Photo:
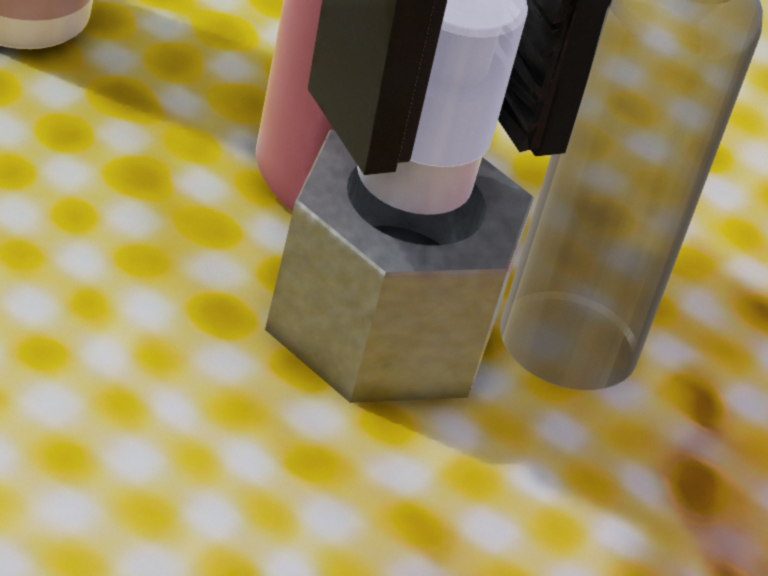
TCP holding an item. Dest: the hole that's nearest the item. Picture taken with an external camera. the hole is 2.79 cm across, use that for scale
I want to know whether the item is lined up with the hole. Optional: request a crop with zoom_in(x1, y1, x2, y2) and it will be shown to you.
zoom_in(260, 0, 600, 340)
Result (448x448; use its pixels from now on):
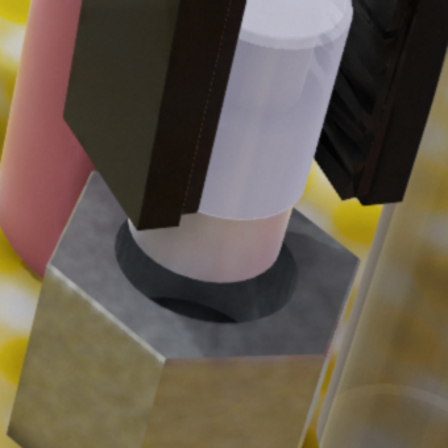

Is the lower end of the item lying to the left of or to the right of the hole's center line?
left

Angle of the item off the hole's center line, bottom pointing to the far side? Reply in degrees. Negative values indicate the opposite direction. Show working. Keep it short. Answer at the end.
If it were straight, the item would be seen about 52° from end-on
It's seen about 52° from end-on
Its upper end leans 52 - 52 = 0°
Answer: 0

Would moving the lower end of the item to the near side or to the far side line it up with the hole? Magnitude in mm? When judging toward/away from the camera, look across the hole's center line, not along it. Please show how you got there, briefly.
Bottom at (204, 231), hole at (206, 260)
Gap along the axis ≈ 3.0 mm
Pushed straight in, it lands at (200, 246)
Its miss has a component of 12.2 px to the far side
Scale that way ≈ 4.15 px/mm
Offset = 12.2 / 4.15 = 2.9 mm
Answer: near side, 2.9 mm
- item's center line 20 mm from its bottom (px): (232, 126)
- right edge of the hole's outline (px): (297, 285)
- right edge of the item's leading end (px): (279, 251)
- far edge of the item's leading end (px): (217, 185)
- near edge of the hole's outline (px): (191, 318)
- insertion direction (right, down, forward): [-0.20, 0.73, 0.65]
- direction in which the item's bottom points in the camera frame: [-0.20, 0.73, 0.66]
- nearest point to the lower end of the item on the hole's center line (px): (210, 245)
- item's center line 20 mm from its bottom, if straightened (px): (233, 126)
